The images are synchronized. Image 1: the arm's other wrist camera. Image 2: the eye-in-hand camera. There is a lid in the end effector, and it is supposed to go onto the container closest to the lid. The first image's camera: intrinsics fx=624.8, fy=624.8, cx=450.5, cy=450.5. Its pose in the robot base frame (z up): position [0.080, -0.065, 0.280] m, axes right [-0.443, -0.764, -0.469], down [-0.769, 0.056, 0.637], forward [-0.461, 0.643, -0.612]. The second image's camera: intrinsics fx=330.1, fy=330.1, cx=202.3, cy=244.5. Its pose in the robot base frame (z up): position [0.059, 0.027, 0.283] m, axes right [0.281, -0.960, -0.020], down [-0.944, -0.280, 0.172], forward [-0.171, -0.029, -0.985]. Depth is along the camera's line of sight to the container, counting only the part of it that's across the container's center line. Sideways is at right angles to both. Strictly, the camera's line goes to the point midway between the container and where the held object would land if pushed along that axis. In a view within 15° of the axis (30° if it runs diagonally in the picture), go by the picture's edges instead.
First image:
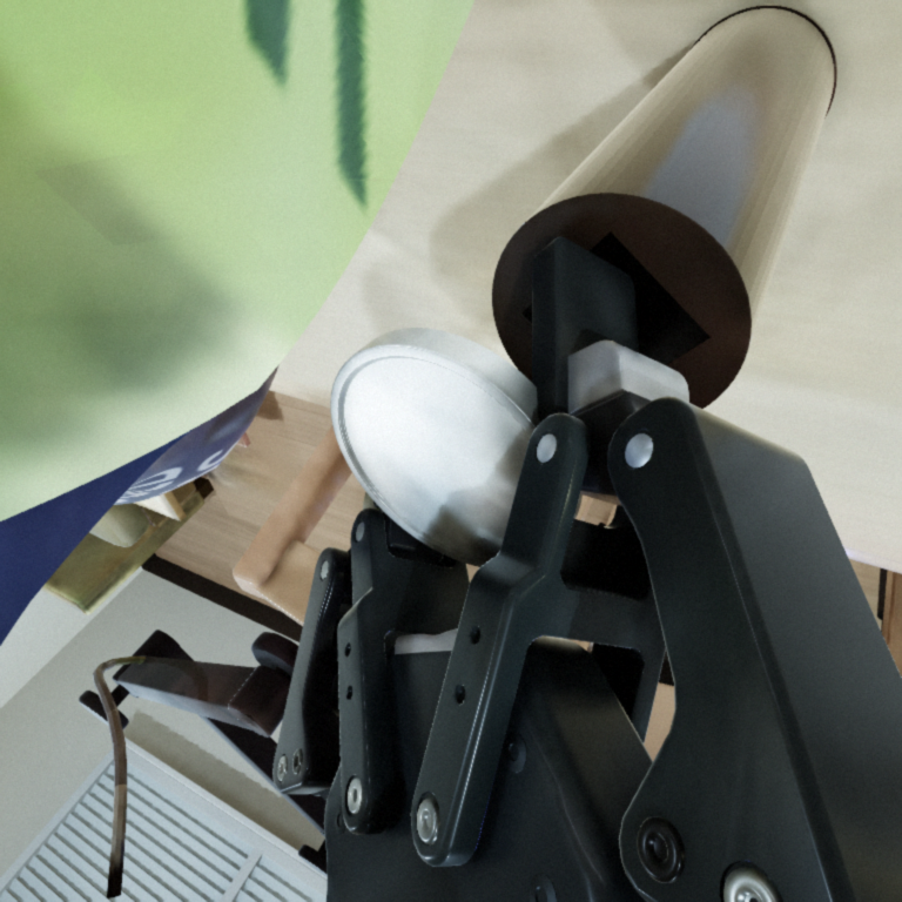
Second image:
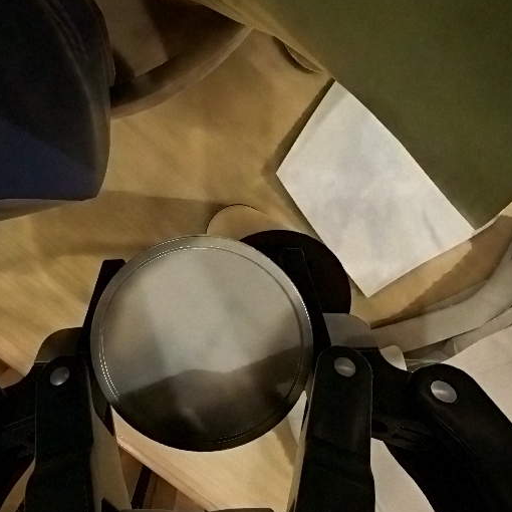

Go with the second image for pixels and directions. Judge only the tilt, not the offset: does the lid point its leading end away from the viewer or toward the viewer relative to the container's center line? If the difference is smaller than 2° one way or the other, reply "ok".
Away

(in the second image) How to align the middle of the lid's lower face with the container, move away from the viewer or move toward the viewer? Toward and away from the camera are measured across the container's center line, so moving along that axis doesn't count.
Away

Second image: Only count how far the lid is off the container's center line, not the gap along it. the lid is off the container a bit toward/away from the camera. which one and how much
toward, 8 mm
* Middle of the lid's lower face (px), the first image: (456, 448)
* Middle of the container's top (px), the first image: (609, 324)
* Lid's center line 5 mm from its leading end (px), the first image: (444, 463)
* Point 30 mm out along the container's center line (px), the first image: (556, 410)
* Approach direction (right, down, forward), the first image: [0.47, -0.64, 0.61]
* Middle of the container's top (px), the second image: (276, 303)
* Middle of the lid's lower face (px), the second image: (201, 337)
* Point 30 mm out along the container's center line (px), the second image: (297, 341)
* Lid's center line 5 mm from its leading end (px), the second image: (200, 344)
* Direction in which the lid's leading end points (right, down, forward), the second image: [0.04, -0.10, 0.99]
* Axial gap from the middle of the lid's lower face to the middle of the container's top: 31 mm
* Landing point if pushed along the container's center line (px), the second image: (203, 299)
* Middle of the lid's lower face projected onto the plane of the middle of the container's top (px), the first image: (517, 366)

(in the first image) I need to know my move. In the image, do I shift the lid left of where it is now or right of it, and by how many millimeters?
Right of it, 12 mm

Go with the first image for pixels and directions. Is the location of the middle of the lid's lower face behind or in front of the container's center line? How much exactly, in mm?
24 mm behind

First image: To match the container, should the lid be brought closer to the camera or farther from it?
Closer

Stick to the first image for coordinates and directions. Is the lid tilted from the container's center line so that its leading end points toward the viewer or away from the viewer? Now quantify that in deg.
0.6° away

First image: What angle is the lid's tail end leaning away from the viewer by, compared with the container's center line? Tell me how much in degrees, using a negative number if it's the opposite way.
-0.6
